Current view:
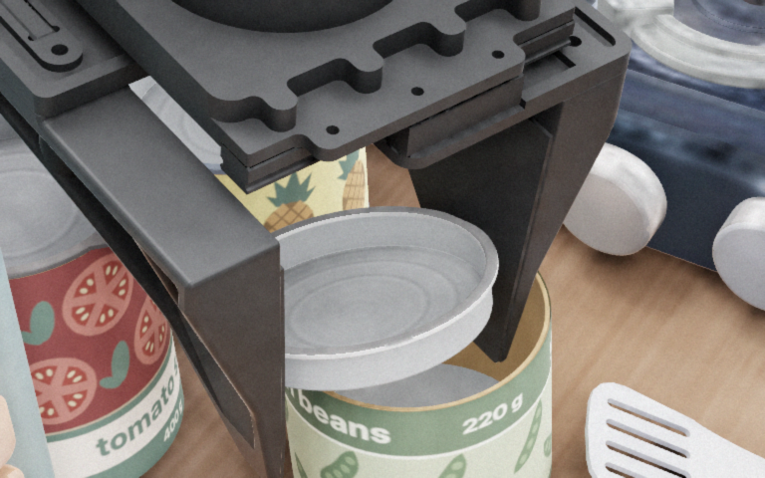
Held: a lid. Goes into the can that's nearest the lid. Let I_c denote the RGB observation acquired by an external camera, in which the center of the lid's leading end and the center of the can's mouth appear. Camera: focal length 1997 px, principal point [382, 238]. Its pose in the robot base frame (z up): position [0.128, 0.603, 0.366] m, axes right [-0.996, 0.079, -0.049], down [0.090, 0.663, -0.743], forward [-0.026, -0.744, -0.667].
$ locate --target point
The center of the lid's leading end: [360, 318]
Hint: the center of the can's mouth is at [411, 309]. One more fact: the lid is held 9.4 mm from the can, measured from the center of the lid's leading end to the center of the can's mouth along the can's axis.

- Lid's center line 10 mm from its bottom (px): [352, 278]
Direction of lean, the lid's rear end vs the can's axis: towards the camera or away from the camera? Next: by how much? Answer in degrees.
Away, 14 degrees
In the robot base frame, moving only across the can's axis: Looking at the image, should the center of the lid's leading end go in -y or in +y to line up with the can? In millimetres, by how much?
-y, 11 mm
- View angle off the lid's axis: 60 degrees
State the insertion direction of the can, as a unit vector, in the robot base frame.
[0.00, 0.00, -1.00]
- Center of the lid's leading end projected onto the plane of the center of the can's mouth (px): [362, 348]
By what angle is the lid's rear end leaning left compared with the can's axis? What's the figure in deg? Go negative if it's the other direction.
5
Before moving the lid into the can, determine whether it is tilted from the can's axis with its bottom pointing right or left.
Right
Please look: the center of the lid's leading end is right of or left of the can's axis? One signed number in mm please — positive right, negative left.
-12
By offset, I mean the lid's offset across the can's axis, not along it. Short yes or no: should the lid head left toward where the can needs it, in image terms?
No
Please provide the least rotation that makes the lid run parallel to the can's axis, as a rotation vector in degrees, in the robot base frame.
[-14, -5, 0]
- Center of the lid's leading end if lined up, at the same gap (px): [410, 279]
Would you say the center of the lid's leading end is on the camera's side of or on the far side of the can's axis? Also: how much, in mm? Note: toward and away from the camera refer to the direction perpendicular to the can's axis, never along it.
Camera's side, 11 mm
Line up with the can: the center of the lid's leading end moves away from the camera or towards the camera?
Away
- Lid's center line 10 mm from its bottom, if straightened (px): [357, 285]
